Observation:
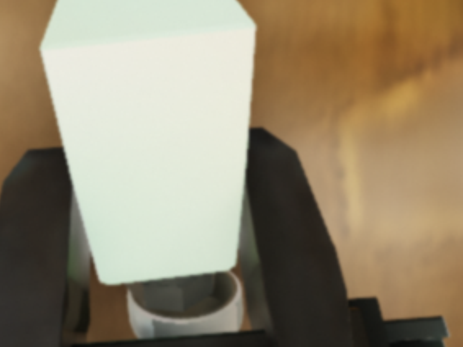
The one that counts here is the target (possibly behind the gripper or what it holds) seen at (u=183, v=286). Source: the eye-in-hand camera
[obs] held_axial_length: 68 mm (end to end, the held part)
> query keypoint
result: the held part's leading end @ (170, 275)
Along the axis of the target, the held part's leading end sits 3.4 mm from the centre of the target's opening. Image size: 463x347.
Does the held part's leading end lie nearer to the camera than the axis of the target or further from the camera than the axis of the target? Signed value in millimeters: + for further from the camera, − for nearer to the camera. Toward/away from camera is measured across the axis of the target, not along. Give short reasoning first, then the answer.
Leading end at (170, 275), target at (183, 286)
Gap along the axis ≈ 3.4 mm
Pushed straight in, it lands at (171, 288)
Its miss has a component of 1.0 px nearer to the camera
Scale that way ≈ 2.29 px/mm
Offset = 1.0 / 2.29 = 0.4 mm
Answer: -0.4
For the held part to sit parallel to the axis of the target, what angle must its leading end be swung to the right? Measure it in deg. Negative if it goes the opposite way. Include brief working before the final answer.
Leading end at (170, 275)
50 mm back along its center line: (155, 88)
If it were straight, that would be at (153, 70)
The difference has a component of 0.8 px to the right
At about 4.64 px/mm, that's 0.8 / 4.64 = 0.2 mm
Its back end leans asin(0.2 / 50) = 0° that way
Answer: 0
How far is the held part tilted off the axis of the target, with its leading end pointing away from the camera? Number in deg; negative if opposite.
15
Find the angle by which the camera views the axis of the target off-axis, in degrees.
59
